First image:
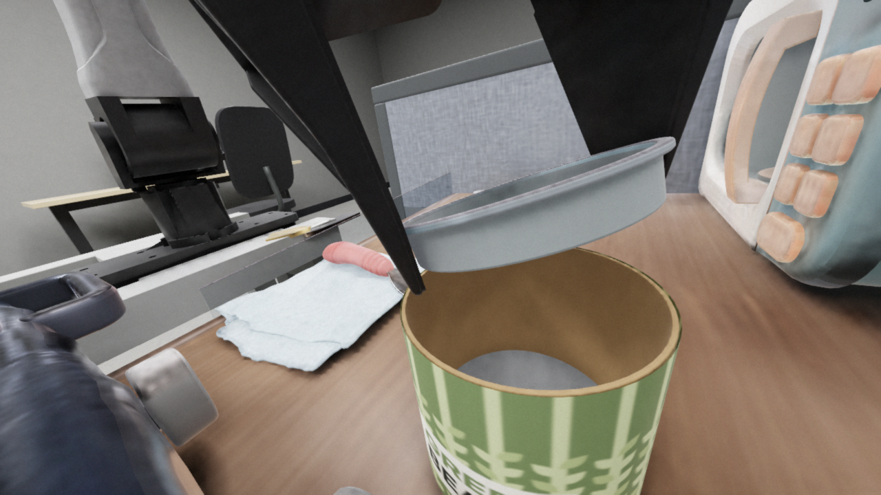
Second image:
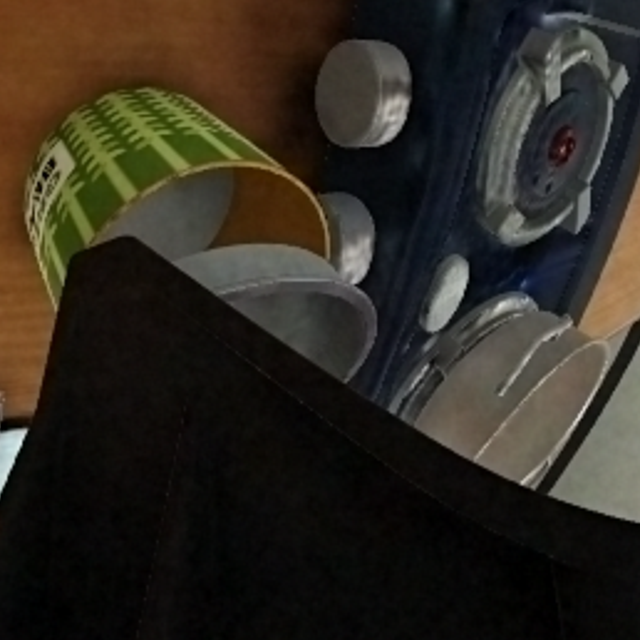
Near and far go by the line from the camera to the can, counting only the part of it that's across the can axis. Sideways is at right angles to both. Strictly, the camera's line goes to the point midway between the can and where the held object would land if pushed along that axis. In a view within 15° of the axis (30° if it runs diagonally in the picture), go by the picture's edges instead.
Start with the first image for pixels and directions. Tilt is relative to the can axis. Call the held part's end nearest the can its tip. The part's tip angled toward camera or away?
toward
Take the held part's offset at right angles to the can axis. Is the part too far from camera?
Yes
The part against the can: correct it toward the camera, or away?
toward the camera
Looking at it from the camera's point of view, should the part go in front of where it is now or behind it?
front
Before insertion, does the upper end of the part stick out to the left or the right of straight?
left
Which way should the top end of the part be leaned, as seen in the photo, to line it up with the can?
Right
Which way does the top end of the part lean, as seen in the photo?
Left
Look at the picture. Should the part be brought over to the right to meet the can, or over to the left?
left
